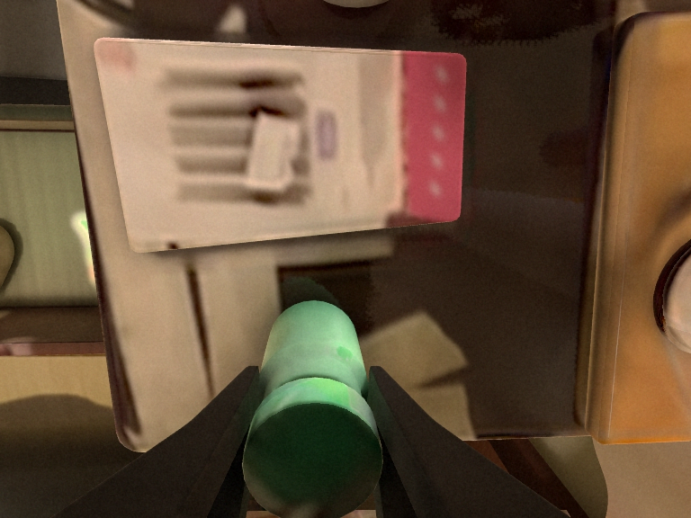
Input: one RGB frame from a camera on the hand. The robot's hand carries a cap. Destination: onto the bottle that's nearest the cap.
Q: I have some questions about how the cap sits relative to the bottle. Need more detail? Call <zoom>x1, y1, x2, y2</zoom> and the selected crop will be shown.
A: <zoom>200, 310, 400, 510</zoom>
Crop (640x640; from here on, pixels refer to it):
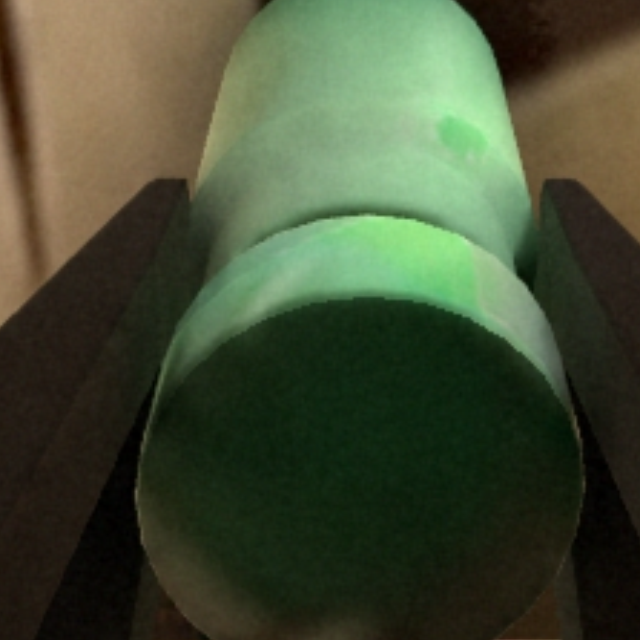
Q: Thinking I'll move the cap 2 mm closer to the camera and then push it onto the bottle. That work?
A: Yes. It's already straight, so go ahead.
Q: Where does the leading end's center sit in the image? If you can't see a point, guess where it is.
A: (363, 396)
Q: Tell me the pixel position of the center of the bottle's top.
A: (361, 355)
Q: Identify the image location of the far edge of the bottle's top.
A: (361, 502)
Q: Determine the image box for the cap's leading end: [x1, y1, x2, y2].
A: [160, 212, 561, 568]
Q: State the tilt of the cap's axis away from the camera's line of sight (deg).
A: 35
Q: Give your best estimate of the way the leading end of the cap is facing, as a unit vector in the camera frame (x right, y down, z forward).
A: [-0.07, -0.22, 0.97]
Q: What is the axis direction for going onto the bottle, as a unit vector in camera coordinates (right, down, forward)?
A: [-0.07, -0.22, 0.97]
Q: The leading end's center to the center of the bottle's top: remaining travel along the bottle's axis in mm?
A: 2 mm
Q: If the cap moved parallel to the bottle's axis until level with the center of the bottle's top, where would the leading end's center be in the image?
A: (363, 380)
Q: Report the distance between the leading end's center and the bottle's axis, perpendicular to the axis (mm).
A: 2
